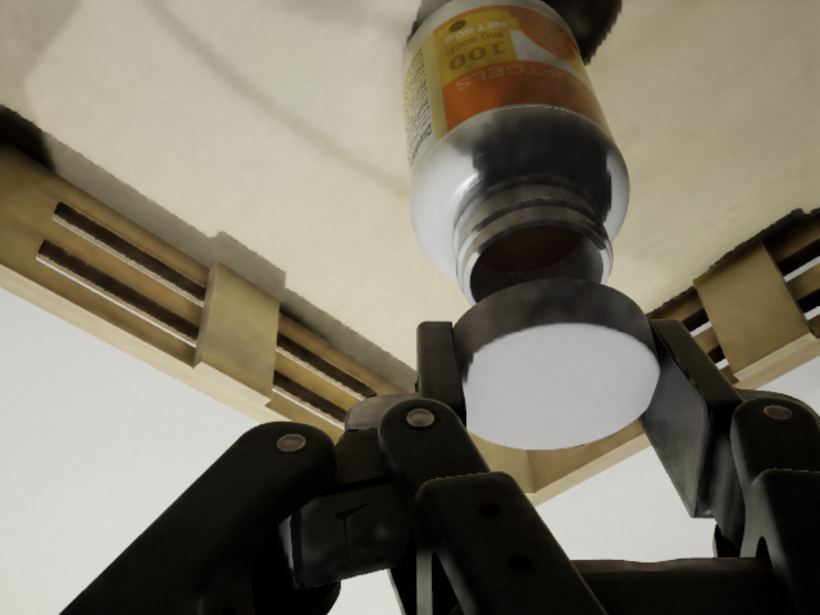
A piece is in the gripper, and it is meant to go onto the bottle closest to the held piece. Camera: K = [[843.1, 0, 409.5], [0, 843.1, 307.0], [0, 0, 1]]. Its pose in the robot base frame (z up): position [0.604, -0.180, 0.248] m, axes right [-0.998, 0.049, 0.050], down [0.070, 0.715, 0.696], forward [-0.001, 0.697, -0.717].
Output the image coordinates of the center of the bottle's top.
(536, 278)
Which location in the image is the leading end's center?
(546, 348)
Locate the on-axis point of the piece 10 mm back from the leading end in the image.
(553, 389)
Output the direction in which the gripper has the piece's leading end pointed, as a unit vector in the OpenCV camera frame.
[-0.02, -0.74, 0.67]
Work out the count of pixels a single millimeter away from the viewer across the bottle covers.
3.1
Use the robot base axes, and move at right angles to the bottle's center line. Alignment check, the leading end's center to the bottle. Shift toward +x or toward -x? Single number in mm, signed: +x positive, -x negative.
-4
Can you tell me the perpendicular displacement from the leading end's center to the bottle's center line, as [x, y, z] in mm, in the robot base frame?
[-3.8, 11.1, 0.0]
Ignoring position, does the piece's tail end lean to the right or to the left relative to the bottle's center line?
left
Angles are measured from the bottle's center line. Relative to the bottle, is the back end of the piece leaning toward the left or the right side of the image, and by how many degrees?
Toward the left side, 3 degrees
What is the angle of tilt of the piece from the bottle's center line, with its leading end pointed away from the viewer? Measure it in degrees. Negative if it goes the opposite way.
-3
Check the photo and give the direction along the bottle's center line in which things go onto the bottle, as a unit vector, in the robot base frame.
[0.00, 0.00, -1.00]
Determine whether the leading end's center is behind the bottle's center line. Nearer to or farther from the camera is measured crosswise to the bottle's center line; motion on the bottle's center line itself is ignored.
no
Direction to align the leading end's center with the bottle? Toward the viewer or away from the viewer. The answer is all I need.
away
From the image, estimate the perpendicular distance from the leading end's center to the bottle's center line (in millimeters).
12 mm
